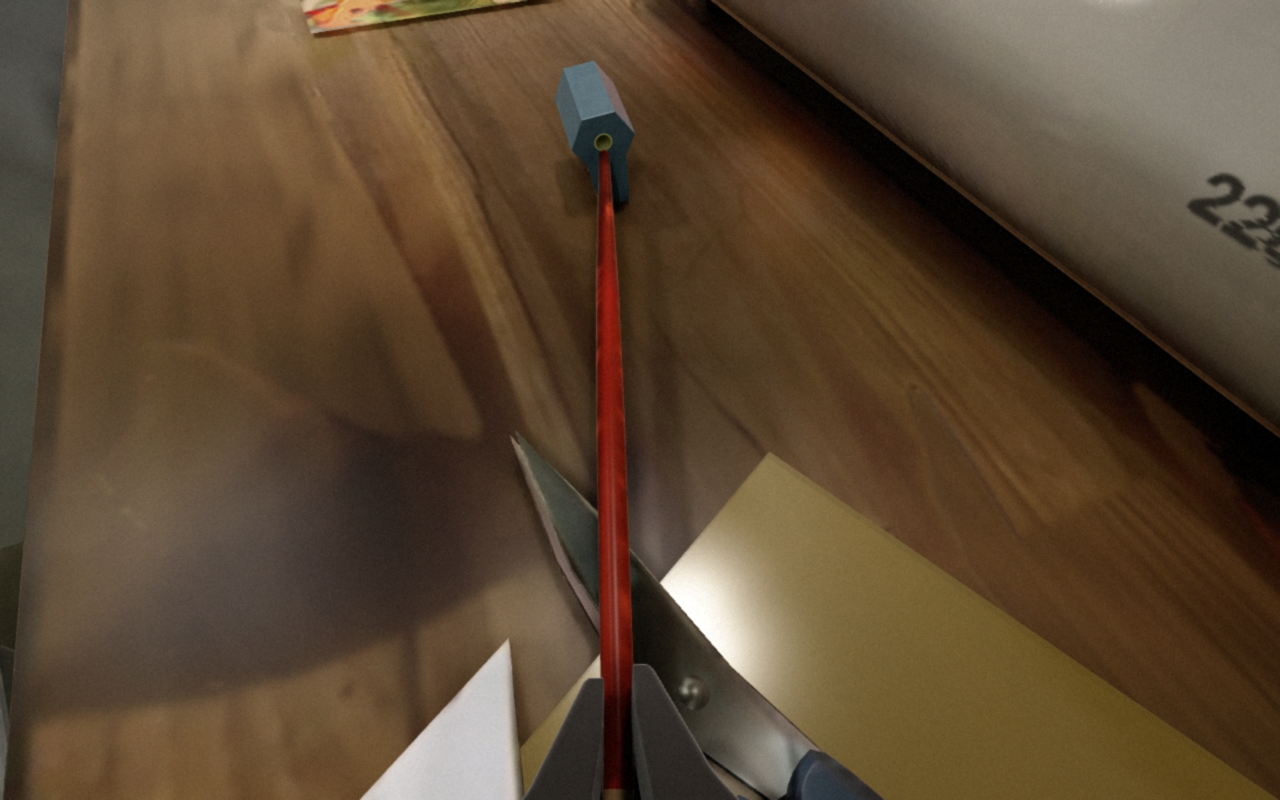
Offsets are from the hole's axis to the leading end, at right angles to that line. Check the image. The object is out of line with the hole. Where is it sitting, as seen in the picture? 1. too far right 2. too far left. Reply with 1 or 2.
2
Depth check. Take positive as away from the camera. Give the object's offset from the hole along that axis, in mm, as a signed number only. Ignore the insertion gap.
+2.4
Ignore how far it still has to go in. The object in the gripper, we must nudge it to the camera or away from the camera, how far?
To the camera, 2.4 mm.
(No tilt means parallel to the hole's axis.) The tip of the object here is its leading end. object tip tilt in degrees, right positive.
11
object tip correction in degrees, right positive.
-11
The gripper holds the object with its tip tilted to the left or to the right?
The tip is tilted to the right.
